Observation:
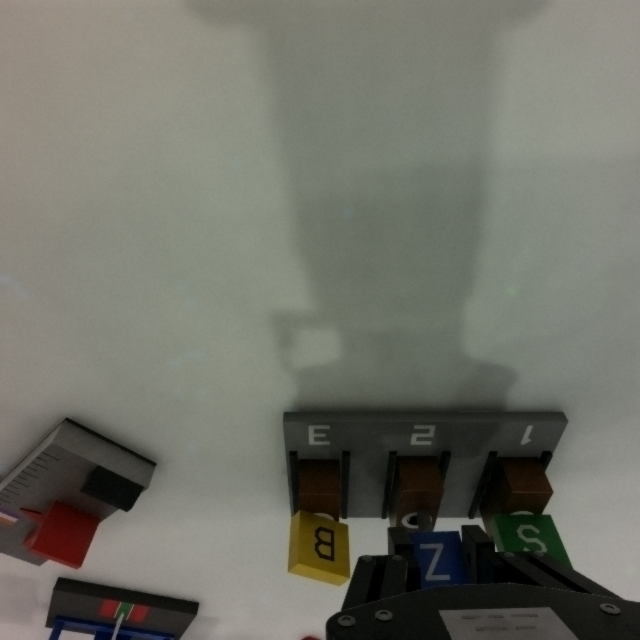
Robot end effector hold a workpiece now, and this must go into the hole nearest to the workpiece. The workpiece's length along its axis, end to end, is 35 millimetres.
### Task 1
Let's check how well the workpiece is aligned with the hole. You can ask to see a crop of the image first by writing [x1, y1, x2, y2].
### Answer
[360, 470, 490, 600]
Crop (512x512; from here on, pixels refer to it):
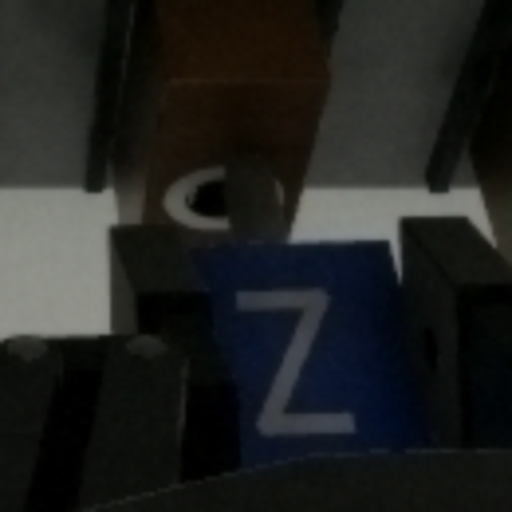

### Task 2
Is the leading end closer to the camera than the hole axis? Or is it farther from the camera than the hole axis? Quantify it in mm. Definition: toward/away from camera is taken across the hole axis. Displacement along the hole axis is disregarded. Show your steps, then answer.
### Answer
Leading end at (244, 161), hole at (223, 198)
Gap along the axis ≈ 0.9 mm
Pushed straight in, it lands at (242, 153)
Its miss has a component of 42.3 px closer to the camera
Scale that way ≈ 4.61 px/mm
Offset = 42.3 / 4.61 = 9.2 mm
=> 9.2 mm closer

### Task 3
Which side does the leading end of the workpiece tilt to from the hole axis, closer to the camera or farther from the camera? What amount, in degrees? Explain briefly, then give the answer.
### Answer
Leading end at (244, 161)
20 mm back along its center line: (280, 346)
If it were straight, that would be at (277, 339)
The difference has a component of 7.8 px farther from the camera
At about 4.54 px/mm, that's 7.8 / 4.54 = 1.7 mm
Its rear end leans asin(1.7 / 20) = 5° that way, so its leading end points closer to the camera
=> 5 degrees closer
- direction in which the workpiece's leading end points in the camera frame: [-0.02, -0.66, 0.75]
